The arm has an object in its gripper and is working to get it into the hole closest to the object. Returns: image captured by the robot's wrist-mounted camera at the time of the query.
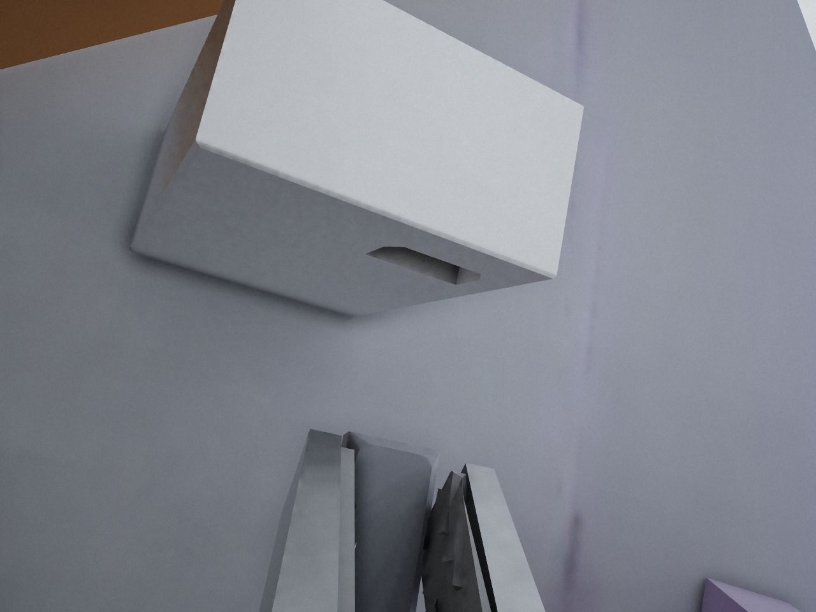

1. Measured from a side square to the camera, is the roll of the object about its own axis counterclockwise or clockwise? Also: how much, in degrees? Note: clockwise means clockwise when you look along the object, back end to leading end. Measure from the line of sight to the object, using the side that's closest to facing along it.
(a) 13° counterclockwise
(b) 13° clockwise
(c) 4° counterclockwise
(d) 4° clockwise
b
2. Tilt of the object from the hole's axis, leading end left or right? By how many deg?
left, 1°
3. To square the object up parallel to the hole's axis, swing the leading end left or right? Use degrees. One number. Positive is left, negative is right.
-1
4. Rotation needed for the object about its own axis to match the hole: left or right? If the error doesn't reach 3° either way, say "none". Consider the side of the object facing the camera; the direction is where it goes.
right
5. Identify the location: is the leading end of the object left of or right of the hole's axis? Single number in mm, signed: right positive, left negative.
0.3
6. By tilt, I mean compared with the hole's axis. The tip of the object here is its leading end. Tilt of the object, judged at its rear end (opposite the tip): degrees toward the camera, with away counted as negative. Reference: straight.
8°
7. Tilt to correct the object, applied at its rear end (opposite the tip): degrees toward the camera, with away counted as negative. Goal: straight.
-8°
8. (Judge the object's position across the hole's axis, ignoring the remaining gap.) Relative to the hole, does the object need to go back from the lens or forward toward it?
Back from the lens, 1.7 mm.
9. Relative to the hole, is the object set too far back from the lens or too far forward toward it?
Too far forward toward the lens, 1.7 mm.
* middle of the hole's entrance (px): x=427, y=265
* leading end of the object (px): x=393, y=442
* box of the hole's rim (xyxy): [367, 246, 480, 284]
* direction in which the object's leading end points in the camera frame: [0.17, -0.93, 0.34]
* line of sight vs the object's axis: 82°
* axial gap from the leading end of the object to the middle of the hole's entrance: 28.2 mm
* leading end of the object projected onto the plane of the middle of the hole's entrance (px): x=429, y=263
